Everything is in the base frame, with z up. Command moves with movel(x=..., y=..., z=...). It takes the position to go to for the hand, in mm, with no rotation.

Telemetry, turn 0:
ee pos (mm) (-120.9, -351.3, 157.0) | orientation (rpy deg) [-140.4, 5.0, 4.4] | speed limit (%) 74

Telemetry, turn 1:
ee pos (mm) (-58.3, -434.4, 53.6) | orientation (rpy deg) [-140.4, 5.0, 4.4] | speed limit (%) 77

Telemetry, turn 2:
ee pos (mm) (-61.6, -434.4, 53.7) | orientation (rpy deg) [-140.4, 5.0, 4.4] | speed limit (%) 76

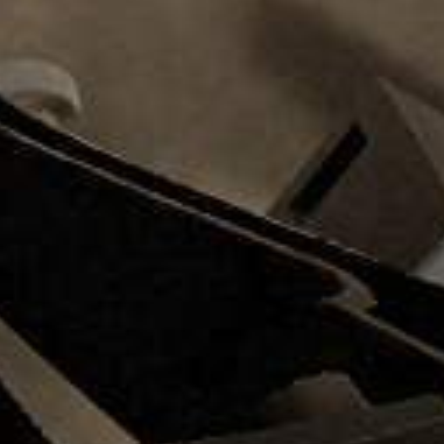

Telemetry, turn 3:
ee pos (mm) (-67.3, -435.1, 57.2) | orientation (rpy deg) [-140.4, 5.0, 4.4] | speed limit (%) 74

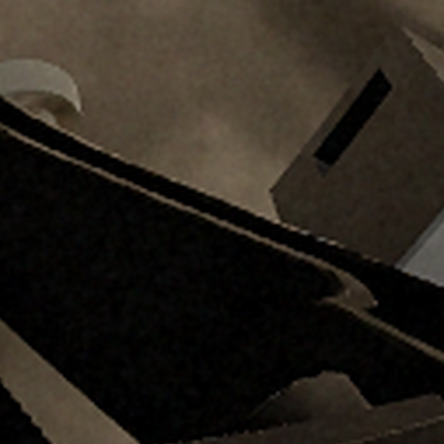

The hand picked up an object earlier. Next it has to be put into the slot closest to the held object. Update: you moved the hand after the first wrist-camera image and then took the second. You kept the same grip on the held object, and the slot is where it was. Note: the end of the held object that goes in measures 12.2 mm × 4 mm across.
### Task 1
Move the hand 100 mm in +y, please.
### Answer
movel(x=-67.3, y=-335.1, z=57.2)

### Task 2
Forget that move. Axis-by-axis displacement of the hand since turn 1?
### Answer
(-9.0, -0.7, 3.6)

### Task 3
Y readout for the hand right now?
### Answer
-435.1
